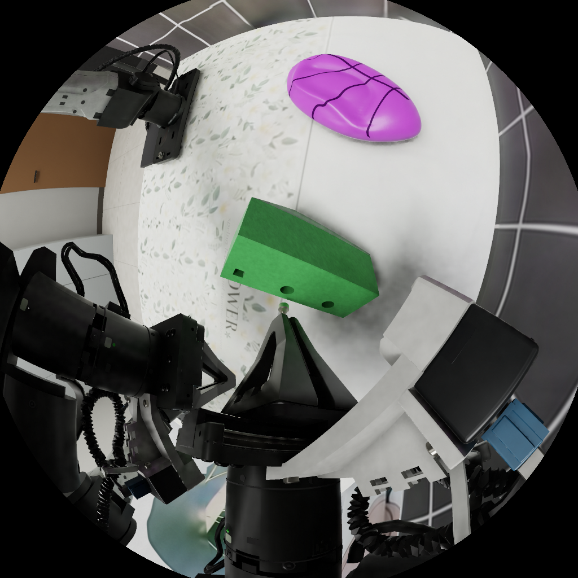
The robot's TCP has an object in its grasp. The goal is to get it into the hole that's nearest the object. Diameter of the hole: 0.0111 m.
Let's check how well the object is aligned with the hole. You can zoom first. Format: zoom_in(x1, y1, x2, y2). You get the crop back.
zoom_in(240, 250, 340, 350)
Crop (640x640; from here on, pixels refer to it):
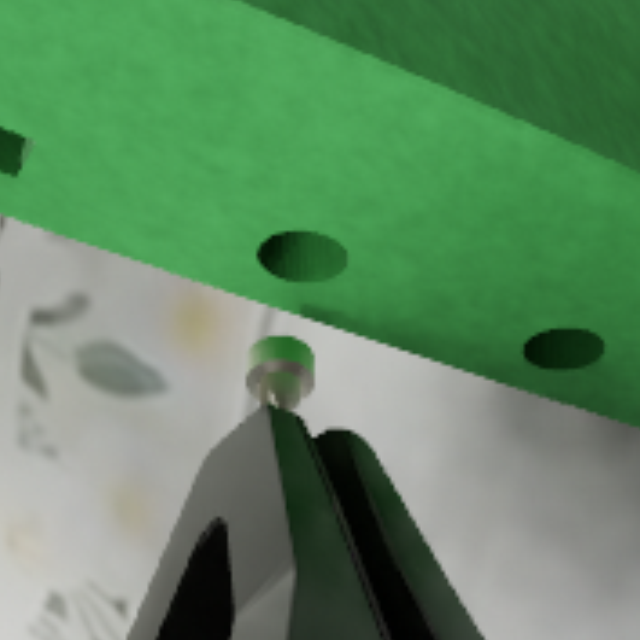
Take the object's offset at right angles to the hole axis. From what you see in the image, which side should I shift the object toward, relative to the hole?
The right
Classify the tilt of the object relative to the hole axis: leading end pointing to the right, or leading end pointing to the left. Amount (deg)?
3° left
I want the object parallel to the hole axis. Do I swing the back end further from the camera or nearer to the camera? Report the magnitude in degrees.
13° further
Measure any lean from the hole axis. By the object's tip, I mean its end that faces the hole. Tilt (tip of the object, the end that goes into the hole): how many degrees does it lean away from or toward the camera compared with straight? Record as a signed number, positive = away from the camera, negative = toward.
13°
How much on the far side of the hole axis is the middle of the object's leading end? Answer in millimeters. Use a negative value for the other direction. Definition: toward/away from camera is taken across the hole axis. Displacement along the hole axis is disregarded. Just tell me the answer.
9.4
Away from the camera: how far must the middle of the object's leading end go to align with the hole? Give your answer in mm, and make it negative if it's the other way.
-9.4
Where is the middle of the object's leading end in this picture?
(280, 358)
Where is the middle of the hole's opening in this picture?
(302, 257)
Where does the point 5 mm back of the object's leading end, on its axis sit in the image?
(279, 389)
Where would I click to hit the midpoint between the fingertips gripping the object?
(287, 445)
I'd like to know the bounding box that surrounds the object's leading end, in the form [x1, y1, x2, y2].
[246, 335, 314, 381]
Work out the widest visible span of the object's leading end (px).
68
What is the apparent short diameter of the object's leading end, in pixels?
46
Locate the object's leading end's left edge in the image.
(246, 357)
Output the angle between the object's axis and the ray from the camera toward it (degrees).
47
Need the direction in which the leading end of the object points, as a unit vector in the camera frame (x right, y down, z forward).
[-0.01, -0.67, 0.74]
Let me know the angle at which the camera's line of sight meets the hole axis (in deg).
56
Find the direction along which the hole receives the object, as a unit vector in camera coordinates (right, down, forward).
[0.06, -0.82, 0.57]
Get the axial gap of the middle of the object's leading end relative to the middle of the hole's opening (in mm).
8.9
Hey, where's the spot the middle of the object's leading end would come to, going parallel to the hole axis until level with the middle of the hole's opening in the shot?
(285, 298)
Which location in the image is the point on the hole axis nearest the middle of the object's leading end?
(297, 319)
